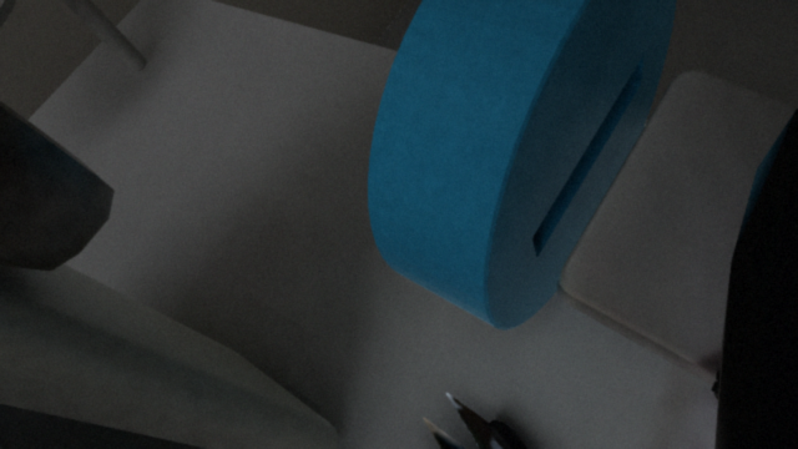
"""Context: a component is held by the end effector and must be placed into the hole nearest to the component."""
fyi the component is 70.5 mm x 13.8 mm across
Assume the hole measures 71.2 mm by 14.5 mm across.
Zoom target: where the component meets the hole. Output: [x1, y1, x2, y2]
[330, 0, 760, 430]
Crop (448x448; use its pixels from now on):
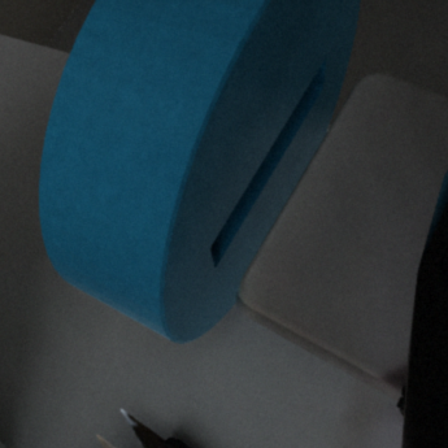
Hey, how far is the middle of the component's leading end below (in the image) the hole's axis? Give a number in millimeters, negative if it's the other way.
+3.9
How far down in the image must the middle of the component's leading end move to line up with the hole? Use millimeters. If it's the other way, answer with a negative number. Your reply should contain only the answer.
-3.9
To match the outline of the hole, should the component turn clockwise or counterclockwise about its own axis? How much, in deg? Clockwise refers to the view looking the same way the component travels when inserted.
2.4° clockwise
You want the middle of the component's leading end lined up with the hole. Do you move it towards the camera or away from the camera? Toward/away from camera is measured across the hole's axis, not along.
Away
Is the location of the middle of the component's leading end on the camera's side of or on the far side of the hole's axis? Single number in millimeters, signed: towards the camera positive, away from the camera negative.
+20.7
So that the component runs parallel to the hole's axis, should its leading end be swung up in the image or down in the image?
Down
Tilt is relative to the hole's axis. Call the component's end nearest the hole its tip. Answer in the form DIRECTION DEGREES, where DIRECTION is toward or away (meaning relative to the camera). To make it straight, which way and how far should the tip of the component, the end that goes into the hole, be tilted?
away 8.6
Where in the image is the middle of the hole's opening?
(271, 161)
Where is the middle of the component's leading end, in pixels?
(297, 185)
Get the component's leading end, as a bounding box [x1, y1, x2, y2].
[230, 68, 364, 302]
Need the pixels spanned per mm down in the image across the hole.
3.5
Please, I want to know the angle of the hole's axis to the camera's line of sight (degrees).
75.6
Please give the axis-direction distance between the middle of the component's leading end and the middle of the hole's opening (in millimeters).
13.7
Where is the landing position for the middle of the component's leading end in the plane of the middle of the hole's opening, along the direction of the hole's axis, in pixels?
(247, 167)
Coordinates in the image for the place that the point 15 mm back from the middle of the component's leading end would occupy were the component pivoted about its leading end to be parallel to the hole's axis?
(357, 207)
